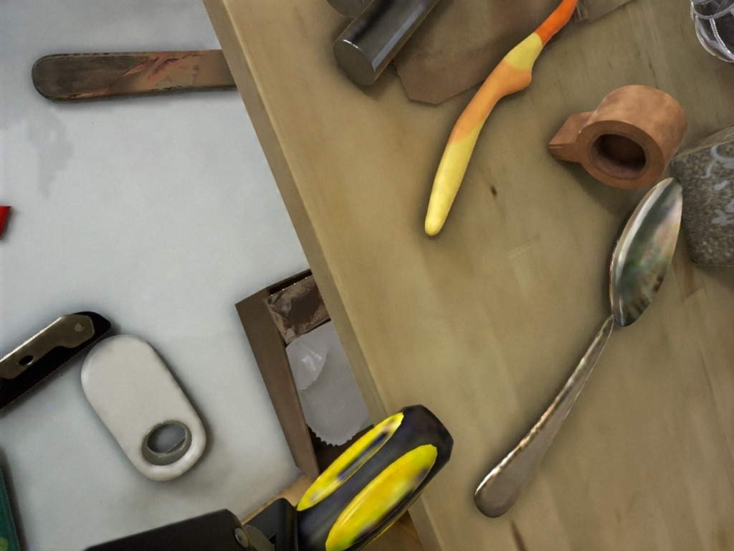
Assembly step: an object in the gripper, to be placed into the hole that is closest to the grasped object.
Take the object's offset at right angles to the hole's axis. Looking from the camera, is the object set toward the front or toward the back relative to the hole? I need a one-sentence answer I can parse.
It is set toward the front.

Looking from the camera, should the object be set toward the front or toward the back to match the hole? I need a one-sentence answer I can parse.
It should be set toward the back.

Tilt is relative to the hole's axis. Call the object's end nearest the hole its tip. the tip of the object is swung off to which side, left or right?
right

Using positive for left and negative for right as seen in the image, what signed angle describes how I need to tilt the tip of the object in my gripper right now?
12°

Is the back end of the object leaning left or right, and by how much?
Left, 12°

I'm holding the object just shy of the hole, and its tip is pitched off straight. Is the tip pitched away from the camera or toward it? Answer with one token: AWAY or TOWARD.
AWAY
